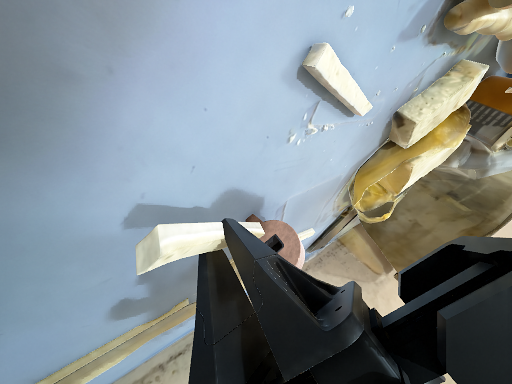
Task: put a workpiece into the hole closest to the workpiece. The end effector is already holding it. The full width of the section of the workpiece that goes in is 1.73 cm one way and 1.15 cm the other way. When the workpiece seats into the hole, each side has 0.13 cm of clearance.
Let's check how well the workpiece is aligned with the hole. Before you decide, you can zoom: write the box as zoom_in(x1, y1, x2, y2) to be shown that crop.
zoom_in(200, 170, 310, 280)
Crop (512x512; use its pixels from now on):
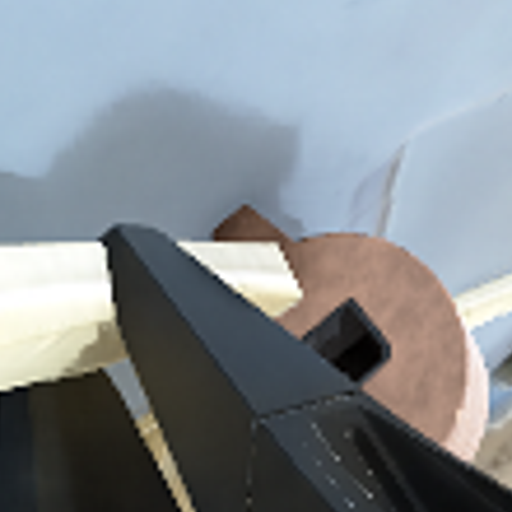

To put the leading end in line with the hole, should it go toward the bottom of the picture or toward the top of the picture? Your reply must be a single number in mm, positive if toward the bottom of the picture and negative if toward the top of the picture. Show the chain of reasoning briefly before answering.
Leading end at (259, 291), hole at (333, 359)
Gap along the axis ≈ 35.9 mm
Pushed straight in, it lands at (311, 333)
Its miss has a component of 27.4 px toward the top of the picture
Scale that way ≈ 4.72 px/mm
Offset = 27.4 / 4.72 = 5.8 mm
Final answer: 5.8

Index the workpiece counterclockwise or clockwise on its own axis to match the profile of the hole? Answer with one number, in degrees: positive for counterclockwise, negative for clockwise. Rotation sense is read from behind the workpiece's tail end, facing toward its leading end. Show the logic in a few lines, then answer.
Across its leading end, its midline runs from (245, 263) to (274, 319)
Matched to the hole, that would run from (240, 267) to (279, 315)
So it's rolled about 11° clockwise
Final answer: 11

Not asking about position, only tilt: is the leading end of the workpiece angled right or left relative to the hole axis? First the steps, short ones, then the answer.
Leading end at (259, 291)
50 mm back along its center line: (100, 314)
If it were straight, that would be at (143, 197)
The difference has a component of 45.1 px left
At about 6.77 px/mm, that's 45.1 / 6.77 = 6.7 mm
Its tail end leans asin(6.7 / 50) = 8° that way, so its leading end points right
Final answer: Right

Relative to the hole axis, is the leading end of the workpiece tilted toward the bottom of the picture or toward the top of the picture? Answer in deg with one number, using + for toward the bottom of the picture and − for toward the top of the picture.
-17

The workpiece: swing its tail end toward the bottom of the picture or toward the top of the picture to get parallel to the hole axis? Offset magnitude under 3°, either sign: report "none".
Up

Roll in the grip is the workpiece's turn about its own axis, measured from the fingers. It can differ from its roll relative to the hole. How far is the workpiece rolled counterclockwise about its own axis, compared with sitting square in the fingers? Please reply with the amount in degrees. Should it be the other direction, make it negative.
-7
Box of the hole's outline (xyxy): [282, 306, 382, 413]
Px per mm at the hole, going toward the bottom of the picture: 4.8
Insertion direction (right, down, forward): [0.31, 0.43, 0.84]
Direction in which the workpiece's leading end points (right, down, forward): [0.42, 0.13, 0.90]
